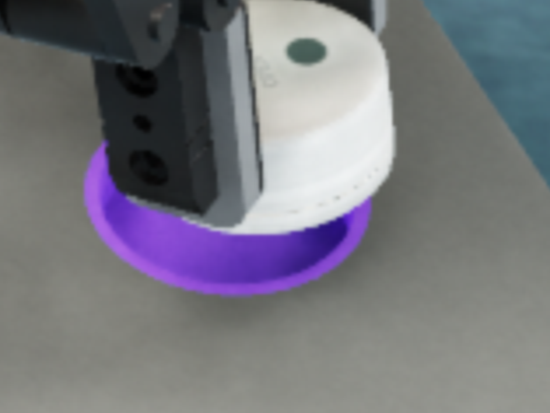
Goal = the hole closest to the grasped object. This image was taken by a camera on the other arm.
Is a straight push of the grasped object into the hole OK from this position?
Not yet. Swing the grasped object's top 8.5° to the right and 4.3° toward the viewer, pivoting on its bottom. Move the grasped object 6 mm to the left and 5 mm away from the viewer. Then push it straight in.
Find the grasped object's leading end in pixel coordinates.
(265, 154)
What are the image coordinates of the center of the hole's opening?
(226, 191)
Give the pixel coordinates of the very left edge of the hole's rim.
(99, 180)
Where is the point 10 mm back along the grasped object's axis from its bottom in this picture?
(259, 104)
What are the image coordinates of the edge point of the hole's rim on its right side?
(356, 202)
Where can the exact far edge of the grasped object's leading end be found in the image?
(271, 80)
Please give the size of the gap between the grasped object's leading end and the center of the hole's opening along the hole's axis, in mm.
14
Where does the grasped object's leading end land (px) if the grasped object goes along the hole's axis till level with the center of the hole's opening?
(260, 215)
